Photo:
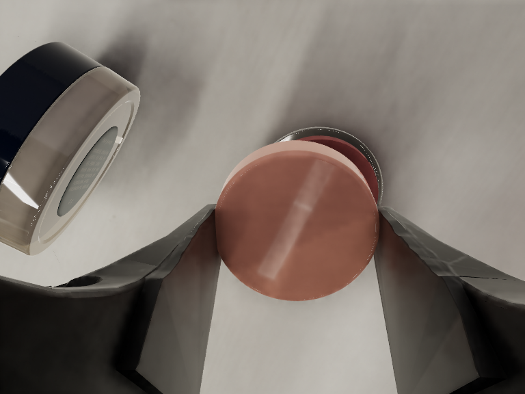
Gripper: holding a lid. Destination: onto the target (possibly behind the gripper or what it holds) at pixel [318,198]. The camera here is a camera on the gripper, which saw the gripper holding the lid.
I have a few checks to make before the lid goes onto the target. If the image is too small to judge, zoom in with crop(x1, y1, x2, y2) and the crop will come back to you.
crop(110, 70, 410, 370)
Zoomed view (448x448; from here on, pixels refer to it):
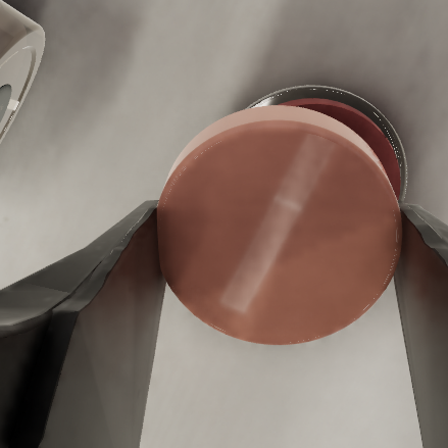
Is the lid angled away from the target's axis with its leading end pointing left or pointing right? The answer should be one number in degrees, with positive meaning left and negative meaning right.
-3.8
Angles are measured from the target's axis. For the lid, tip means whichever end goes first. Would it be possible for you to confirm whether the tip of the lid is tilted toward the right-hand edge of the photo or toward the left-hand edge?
It is tilted toward the right-hand edge.
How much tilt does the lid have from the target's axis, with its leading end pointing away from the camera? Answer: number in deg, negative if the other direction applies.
1.5
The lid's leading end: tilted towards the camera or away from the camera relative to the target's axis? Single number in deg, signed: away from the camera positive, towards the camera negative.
1.5
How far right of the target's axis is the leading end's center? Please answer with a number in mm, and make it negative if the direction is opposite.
-10
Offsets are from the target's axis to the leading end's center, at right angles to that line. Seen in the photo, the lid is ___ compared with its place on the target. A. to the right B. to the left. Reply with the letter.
B
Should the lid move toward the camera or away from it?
away
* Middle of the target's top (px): [310, 192]
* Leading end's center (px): [276, 218]
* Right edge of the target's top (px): [400, 168]
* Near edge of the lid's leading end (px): [245, 108]
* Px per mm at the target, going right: 3.8
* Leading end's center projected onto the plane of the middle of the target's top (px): [271, 191]
